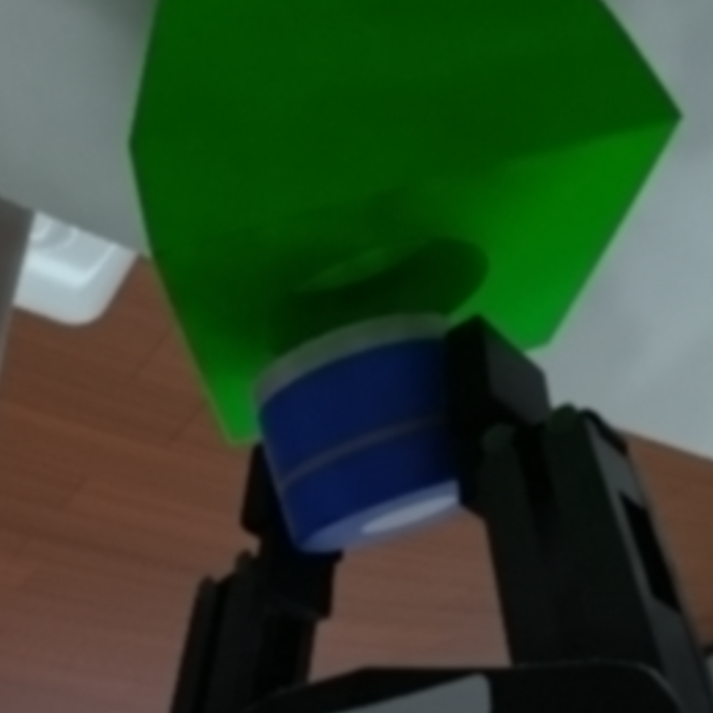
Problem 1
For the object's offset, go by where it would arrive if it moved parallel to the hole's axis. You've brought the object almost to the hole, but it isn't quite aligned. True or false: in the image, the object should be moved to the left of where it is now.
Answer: False
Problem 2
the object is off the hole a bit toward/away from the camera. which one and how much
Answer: toward, 4 mm
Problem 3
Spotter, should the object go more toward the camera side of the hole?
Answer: No
